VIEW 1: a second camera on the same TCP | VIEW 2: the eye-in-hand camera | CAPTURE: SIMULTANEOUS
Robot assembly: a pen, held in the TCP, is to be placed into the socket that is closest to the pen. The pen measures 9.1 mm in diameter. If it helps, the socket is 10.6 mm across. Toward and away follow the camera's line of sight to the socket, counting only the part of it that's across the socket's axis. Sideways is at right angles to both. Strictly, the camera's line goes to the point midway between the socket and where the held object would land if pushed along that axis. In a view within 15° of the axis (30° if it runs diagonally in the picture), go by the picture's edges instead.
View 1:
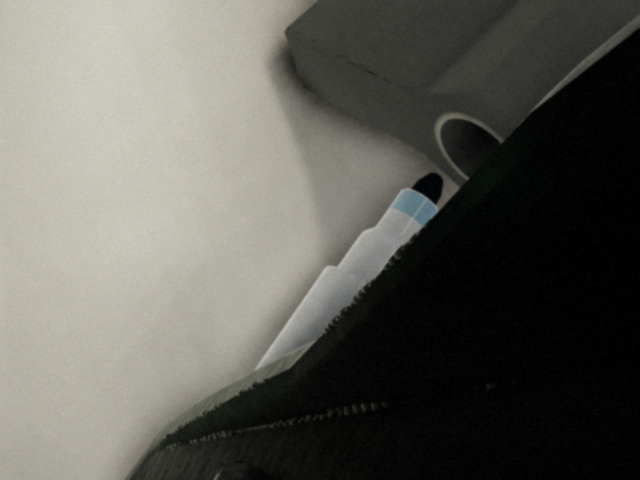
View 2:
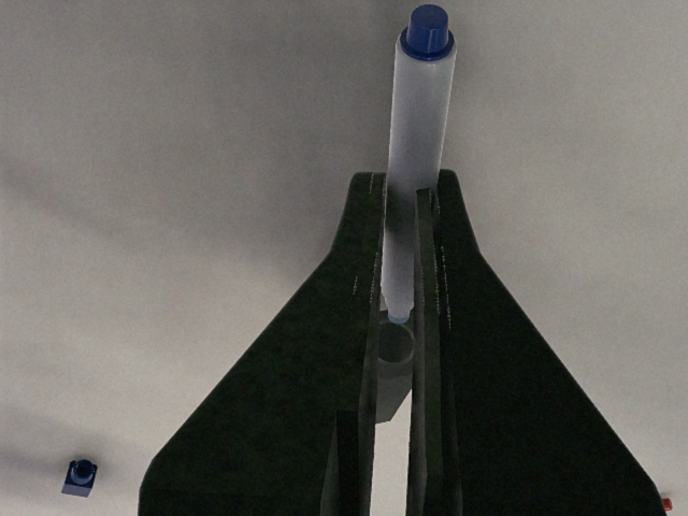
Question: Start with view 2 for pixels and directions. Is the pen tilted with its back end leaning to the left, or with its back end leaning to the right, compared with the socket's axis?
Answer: Left
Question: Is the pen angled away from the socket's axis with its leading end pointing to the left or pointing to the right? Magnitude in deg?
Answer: 10 deg right
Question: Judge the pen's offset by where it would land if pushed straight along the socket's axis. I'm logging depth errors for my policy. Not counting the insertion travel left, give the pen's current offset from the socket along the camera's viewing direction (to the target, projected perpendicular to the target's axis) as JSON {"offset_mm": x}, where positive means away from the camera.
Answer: {"offset_mm": 3.5}
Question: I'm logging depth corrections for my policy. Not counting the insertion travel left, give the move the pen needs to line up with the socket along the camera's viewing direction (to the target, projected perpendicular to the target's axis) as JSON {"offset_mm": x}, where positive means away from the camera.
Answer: {"offset_mm": -3.5}
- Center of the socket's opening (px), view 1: (477, 155)
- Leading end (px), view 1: (437, 175)
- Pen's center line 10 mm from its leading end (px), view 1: (390, 245)
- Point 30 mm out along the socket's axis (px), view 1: (294, 347)
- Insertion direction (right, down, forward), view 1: [0.68, -0.68, 0.28]
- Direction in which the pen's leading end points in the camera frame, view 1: [0.56, -0.80, 0.21]
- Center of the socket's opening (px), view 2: (391, 342)
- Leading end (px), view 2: (397, 322)
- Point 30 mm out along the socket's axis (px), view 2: (423, 281)
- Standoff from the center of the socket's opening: 3.6 mm
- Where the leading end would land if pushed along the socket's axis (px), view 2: (394, 329)
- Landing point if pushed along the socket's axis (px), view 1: (457, 155)
